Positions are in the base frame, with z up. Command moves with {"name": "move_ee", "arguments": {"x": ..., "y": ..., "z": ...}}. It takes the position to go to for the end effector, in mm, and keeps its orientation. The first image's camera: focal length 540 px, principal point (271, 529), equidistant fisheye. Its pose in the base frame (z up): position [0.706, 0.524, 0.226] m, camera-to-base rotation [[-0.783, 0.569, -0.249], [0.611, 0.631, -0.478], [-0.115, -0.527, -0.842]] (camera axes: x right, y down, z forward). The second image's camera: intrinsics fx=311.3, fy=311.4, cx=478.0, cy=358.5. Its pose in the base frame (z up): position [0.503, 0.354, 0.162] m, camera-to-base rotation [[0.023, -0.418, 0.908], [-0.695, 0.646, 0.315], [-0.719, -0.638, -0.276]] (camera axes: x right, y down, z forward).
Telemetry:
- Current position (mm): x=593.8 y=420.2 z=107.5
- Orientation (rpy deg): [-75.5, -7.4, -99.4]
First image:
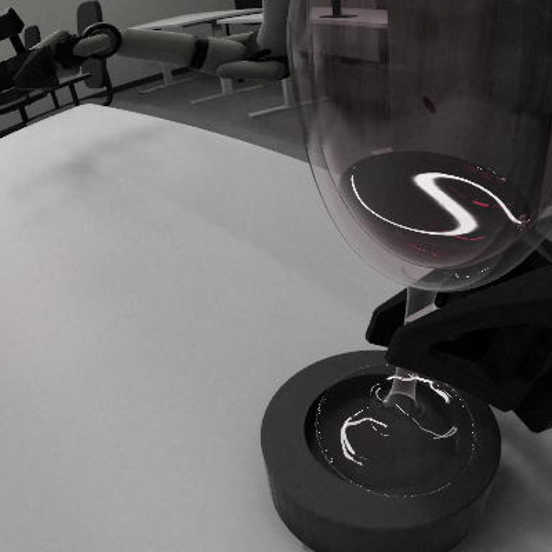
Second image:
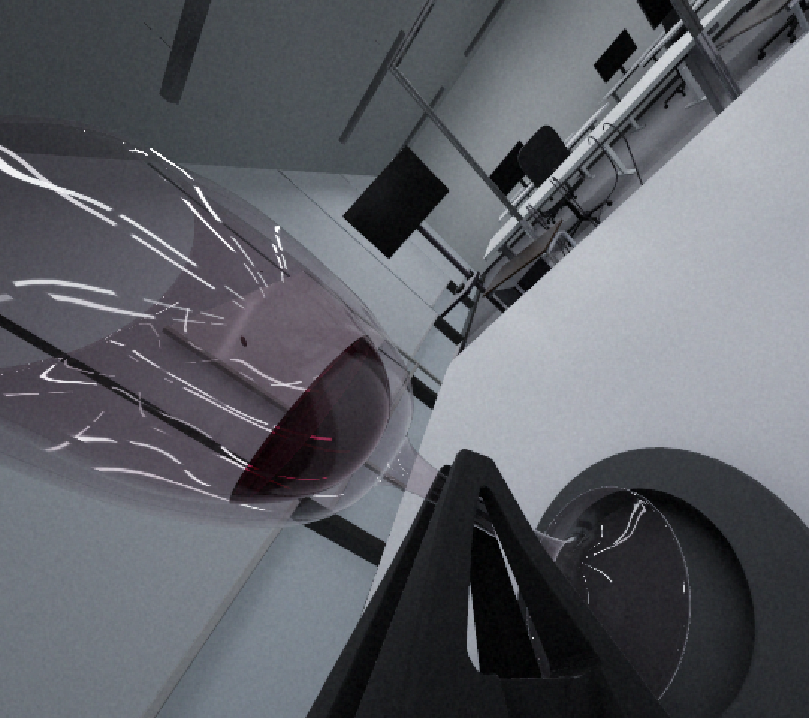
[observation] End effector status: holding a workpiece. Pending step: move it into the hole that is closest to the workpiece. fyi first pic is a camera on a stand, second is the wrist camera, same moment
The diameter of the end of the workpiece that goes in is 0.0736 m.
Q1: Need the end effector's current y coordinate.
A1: 420.2
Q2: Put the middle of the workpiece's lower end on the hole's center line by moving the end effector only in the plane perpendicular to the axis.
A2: {"name": "move_ee", "arguments": {"x": 592.6, "y": 410.3, "z": 107.5}}
